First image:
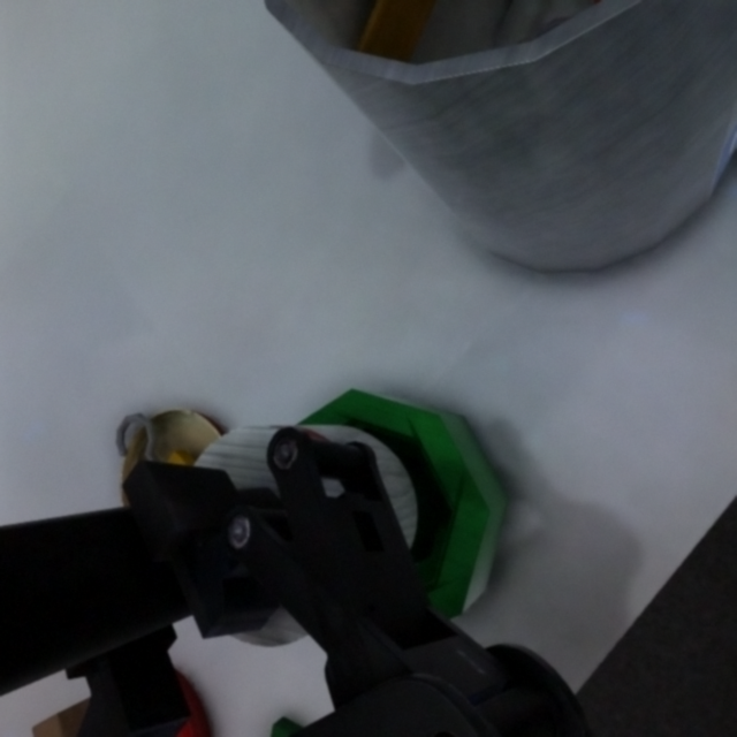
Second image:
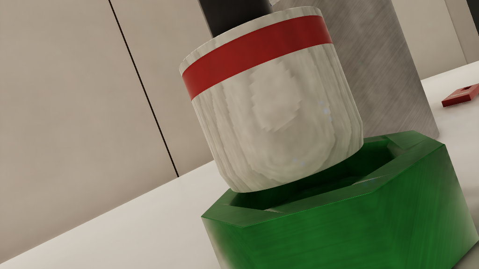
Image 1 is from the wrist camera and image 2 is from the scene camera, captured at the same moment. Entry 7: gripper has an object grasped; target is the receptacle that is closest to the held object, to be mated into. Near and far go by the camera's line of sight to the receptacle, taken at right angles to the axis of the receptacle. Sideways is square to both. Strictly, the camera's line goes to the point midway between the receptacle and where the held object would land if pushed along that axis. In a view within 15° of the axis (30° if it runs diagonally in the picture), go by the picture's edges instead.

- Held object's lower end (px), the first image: x=346, y=508
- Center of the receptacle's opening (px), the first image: x=362, y=515
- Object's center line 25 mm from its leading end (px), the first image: x=303, y=520
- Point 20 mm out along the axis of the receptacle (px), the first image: x=331, y=525
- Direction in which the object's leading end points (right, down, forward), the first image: [0.44, 0.09, 0.89]
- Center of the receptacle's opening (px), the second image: x=310, y=171
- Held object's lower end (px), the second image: x=294, y=164
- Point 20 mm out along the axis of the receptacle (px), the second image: x=290, y=118
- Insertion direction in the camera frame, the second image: [0.36, 0.93, 0.03]
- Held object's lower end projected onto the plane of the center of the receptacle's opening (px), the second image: x=298, y=174
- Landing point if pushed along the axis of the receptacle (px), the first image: x=351, y=506
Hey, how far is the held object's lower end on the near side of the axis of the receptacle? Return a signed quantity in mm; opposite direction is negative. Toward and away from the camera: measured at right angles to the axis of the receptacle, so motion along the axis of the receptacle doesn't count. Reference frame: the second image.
-2
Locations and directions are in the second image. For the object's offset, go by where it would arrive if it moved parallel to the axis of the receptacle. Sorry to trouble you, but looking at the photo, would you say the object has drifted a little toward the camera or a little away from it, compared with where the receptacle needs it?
away
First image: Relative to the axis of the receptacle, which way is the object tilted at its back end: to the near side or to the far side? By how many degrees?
0°
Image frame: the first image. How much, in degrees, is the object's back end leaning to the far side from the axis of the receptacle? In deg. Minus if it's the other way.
0
